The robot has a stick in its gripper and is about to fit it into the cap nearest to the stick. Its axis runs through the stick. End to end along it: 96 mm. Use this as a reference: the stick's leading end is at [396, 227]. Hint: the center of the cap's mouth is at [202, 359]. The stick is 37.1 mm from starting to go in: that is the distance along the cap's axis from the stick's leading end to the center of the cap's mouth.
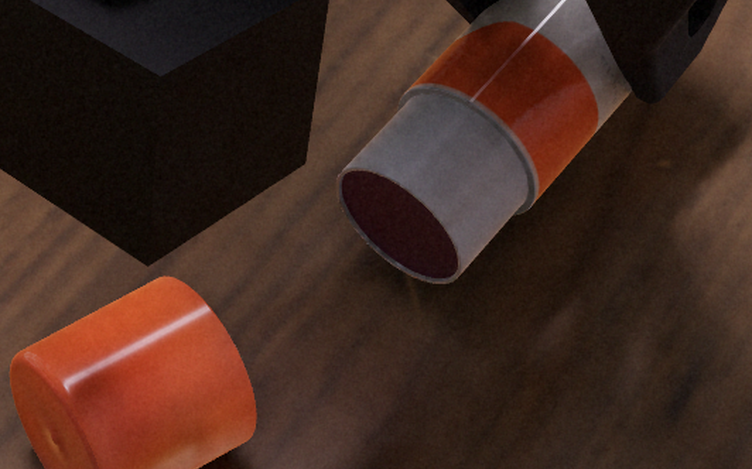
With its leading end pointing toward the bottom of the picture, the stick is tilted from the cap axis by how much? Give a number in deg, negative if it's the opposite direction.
18

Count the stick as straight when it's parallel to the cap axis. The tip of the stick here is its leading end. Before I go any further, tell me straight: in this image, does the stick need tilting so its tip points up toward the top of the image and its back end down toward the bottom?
Yes

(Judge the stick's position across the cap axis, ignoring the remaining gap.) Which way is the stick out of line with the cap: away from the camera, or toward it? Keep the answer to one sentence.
It is out of line toward the camera.

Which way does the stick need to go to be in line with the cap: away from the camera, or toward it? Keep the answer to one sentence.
It needs to go away from the camera.

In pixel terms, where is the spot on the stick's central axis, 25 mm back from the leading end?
[492, 123]

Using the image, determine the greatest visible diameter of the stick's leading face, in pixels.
157 px

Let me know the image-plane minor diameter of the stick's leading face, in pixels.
69 px

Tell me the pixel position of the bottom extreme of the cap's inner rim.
[242, 436]

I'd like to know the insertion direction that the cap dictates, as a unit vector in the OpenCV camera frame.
[-0.81, 0.41, -0.42]

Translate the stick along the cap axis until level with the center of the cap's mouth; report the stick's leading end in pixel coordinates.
[200, 331]
